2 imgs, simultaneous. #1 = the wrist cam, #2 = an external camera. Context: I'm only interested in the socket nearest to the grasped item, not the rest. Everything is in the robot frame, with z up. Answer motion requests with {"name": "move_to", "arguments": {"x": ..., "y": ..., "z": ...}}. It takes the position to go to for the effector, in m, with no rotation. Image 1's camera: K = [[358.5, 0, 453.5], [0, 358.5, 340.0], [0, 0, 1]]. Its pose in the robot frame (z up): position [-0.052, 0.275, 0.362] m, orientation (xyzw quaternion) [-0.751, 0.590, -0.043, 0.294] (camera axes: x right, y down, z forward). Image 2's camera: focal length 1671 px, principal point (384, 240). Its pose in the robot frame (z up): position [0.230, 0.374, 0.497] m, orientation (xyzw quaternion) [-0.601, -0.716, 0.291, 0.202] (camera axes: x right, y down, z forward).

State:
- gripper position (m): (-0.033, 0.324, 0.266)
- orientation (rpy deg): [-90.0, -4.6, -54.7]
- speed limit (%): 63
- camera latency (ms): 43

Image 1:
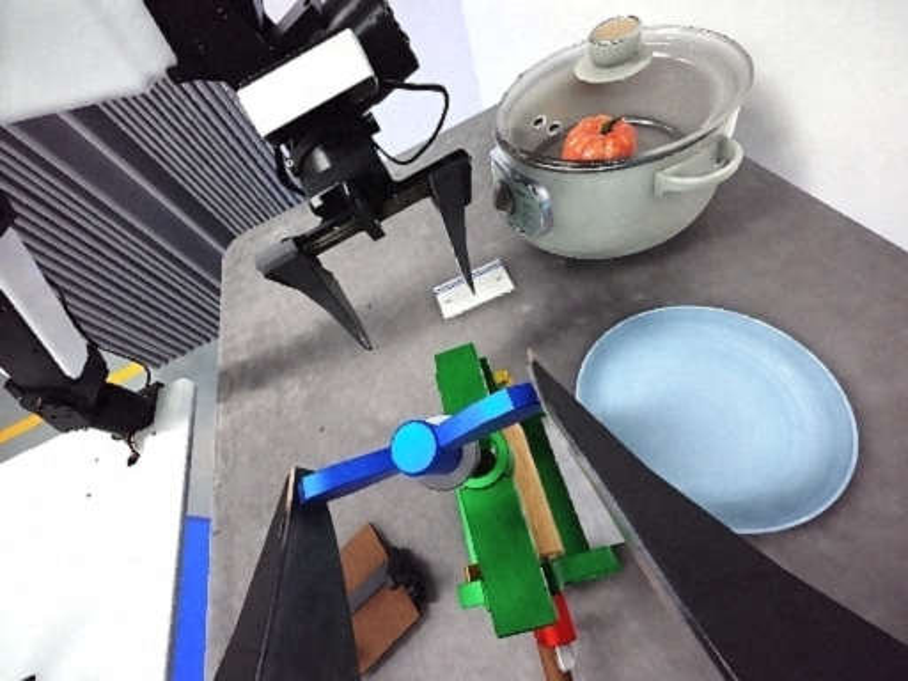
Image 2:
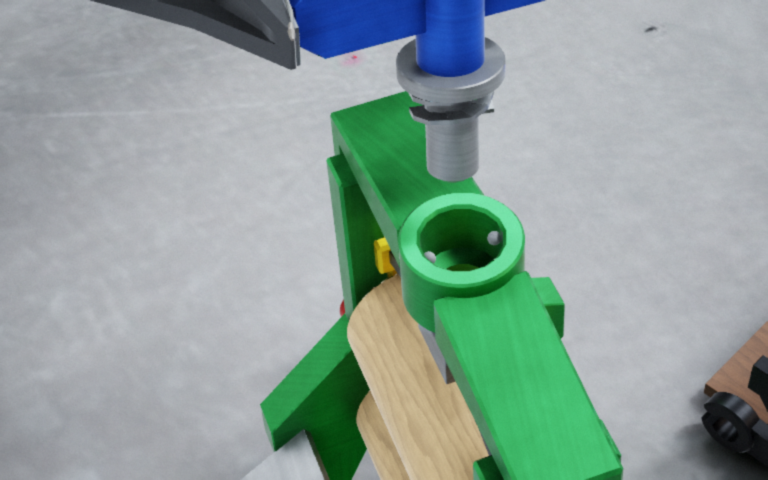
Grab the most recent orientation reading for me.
[-90.0, -4.6, -54.7]

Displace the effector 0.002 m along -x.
{"name": "move_to", "arguments": {"x": -0.035, "y": 0.324, "z": 0.266}}
